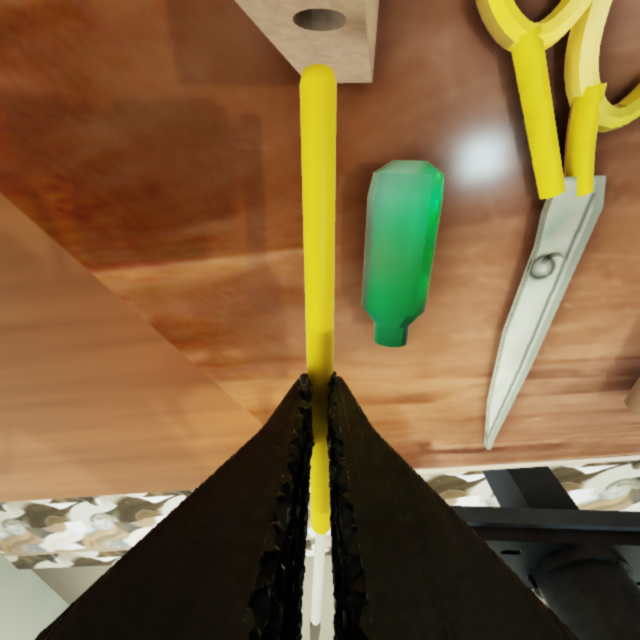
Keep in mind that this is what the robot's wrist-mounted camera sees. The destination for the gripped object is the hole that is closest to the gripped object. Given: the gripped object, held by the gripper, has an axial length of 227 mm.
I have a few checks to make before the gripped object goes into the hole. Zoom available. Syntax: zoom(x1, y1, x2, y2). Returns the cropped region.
zoom(180, 0, 470, 290)
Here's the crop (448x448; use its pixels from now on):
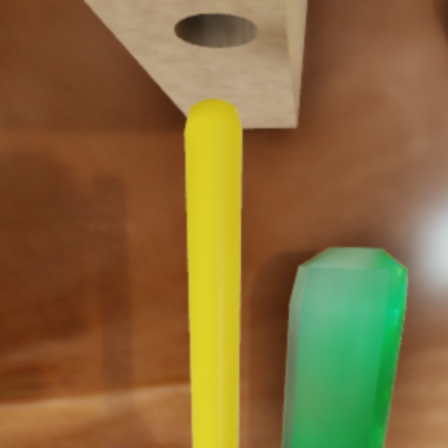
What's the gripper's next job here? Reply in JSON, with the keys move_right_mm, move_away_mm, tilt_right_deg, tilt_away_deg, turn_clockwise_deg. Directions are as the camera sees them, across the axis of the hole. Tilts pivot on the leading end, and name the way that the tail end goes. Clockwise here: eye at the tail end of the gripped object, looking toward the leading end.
{"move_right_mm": 0.3, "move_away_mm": 2.1, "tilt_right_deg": -1, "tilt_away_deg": 5, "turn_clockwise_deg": 0}
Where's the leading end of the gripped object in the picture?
(213, 103)
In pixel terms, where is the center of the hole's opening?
(216, 31)
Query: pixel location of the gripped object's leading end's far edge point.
(213, 113)
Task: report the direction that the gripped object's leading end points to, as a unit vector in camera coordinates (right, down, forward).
[0.01, -0.93, -0.37]
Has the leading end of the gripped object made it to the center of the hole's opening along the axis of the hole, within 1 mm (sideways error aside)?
No
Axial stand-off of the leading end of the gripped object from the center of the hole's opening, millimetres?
8.0 mm
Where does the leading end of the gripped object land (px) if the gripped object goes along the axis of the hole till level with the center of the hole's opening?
(214, 25)
